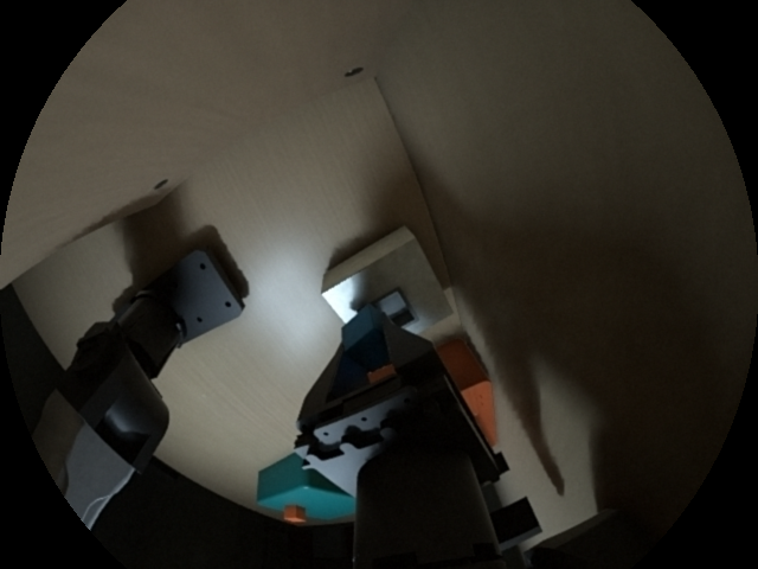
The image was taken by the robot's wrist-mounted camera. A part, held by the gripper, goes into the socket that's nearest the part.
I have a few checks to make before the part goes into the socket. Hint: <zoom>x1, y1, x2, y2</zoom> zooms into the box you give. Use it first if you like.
<zoom>270, 230, 440, 400</zoom>
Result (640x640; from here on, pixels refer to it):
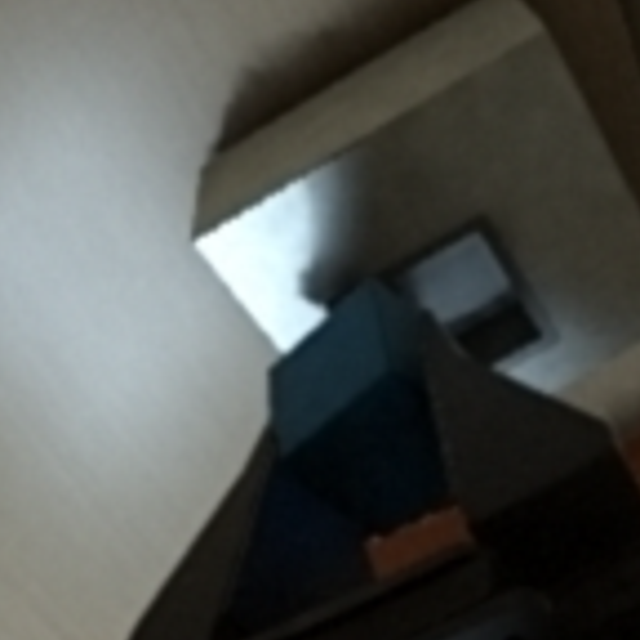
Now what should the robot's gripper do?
Twist the part 14° clockwise, as seen from its tail end. Move the part 17.5 mm to the right and 5.5 mm further from the camera. Then slide it straight in.
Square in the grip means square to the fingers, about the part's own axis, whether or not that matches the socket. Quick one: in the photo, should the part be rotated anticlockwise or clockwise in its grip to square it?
It should be rotated clockwise in its grip.
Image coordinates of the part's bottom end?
(369, 362)
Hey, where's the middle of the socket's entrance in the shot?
(446, 323)
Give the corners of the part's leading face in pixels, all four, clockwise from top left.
(264, 368), (370, 273), (471, 355), (368, 441)
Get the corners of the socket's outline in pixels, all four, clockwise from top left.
(342, 308), (477, 231), (544, 337), (418, 406)
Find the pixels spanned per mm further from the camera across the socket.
3.8
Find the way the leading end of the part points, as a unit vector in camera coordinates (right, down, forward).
[-0.14, -0.46, 0.87]
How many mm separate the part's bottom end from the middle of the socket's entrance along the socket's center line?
14.7 mm
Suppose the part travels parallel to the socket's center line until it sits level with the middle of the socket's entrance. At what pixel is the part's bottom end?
(362, 321)
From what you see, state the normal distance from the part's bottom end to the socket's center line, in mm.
18.3 mm
